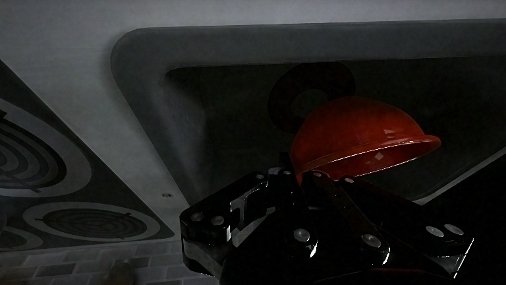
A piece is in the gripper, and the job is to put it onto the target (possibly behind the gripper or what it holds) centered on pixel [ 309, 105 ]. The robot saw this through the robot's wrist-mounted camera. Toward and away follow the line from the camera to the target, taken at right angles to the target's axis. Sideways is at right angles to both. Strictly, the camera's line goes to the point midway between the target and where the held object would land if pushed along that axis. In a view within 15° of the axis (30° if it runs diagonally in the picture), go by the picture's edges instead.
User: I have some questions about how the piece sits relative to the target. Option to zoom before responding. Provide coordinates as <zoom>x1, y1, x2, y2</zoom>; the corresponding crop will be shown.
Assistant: <zoom>240, 20, 420, 200</zoom>
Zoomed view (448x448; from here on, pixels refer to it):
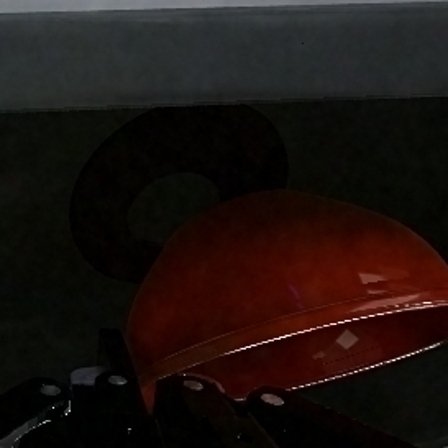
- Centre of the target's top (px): (172,212)
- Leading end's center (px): (234,231)
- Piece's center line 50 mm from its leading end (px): (283,361)
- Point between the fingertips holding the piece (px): (123,357)
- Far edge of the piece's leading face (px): (245,255)
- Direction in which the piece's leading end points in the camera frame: [-0.16, -0.91, 0.38]
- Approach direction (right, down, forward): [-0.08, -0.75, 0.66]
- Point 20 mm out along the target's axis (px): (187,245)
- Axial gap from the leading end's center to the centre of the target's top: 20.2 mm
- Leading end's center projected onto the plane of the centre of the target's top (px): (215,198)
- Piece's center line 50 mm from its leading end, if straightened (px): (293,339)
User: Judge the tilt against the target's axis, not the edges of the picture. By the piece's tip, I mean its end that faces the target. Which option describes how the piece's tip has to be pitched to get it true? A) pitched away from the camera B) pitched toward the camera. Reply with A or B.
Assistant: A
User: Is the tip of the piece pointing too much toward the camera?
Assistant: Yes
